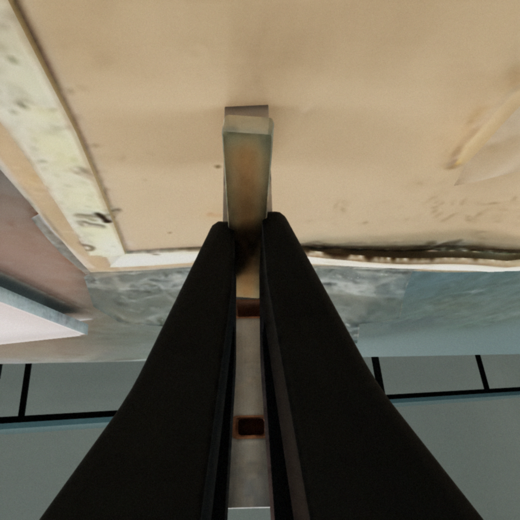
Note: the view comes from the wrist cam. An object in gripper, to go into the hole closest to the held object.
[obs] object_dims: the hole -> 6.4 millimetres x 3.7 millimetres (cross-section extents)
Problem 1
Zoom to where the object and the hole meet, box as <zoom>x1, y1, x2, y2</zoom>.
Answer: <zoom>170, 190, 310, 330</zoom>
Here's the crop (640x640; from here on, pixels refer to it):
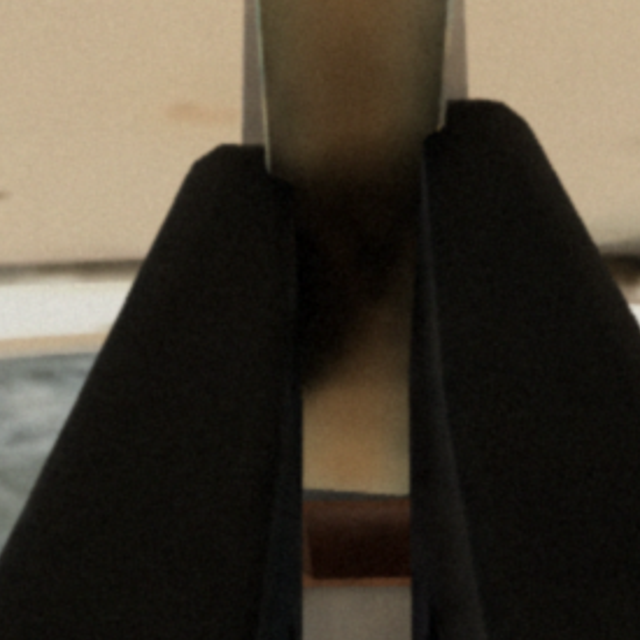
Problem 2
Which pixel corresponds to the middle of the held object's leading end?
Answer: x=353, y=466
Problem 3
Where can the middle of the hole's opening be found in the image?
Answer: x=363, y=542
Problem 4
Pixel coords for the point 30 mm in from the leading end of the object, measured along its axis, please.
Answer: x=356, y=50
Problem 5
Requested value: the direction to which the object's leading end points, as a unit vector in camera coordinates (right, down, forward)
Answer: [-0.03, 0.49, 0.87]
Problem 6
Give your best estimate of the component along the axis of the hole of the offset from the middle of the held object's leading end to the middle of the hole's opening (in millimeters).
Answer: 12 mm
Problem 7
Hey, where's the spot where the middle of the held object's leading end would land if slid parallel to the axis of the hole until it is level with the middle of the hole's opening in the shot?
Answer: x=357, y=538
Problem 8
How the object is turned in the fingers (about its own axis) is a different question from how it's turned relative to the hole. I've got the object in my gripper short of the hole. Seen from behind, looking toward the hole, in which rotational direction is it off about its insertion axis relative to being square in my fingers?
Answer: Clockwise
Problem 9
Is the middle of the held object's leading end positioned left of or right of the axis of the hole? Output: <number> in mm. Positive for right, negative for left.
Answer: 0
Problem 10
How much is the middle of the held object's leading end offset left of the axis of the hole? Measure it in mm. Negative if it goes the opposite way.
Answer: 0
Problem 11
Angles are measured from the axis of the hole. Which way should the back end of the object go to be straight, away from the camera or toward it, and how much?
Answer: Toward the camera, 7.0 degrees.
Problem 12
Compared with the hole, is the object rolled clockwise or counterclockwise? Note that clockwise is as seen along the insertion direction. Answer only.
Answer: Clockwise
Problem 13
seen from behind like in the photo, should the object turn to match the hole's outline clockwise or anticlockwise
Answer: anticlockwise
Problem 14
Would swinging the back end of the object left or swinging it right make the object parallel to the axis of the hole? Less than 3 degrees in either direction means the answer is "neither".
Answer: neither
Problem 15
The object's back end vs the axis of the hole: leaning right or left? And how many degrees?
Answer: Right, 1.3 degrees
